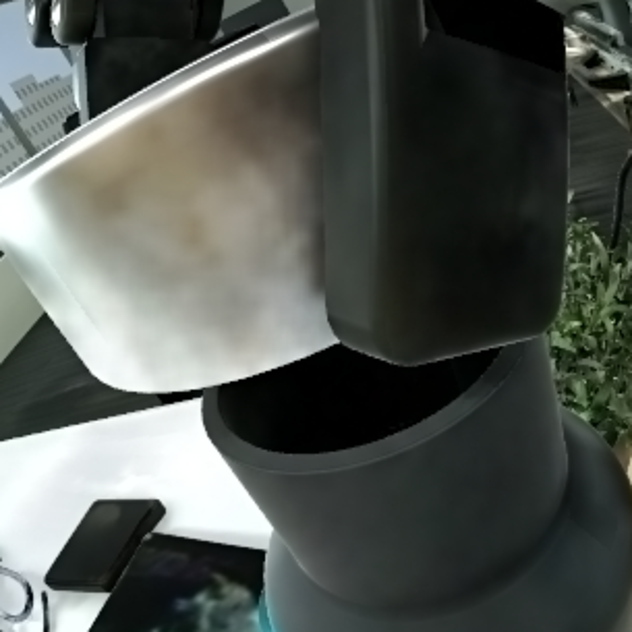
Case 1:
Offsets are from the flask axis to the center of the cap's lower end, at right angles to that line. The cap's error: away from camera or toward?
Toward the camera.
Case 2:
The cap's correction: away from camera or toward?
Away from the camera.
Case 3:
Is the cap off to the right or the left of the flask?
It's off to the left.
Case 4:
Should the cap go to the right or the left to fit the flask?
It should go to the right.
